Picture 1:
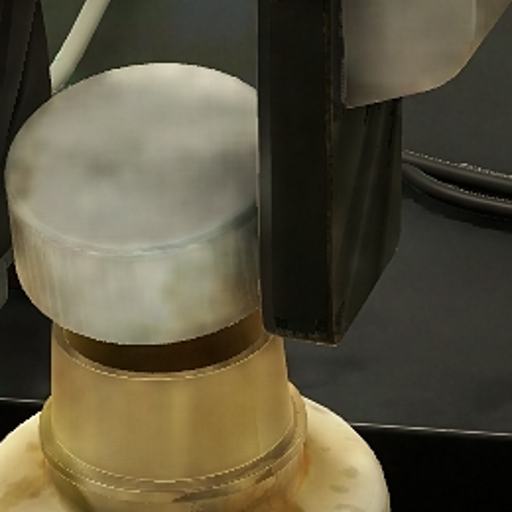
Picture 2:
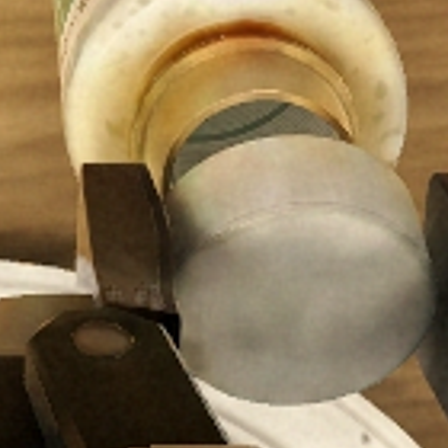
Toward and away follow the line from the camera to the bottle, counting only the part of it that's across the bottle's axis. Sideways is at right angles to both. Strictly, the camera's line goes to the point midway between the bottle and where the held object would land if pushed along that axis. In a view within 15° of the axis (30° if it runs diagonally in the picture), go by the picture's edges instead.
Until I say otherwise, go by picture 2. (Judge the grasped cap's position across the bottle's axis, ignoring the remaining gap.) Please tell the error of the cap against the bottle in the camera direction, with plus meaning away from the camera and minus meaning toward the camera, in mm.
+1.8 mm
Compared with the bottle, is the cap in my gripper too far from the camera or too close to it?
It's too far from the camera.
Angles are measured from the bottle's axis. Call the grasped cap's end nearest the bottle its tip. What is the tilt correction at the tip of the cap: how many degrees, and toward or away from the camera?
15° away from the camera
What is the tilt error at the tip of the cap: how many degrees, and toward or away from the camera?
15° toward the camera
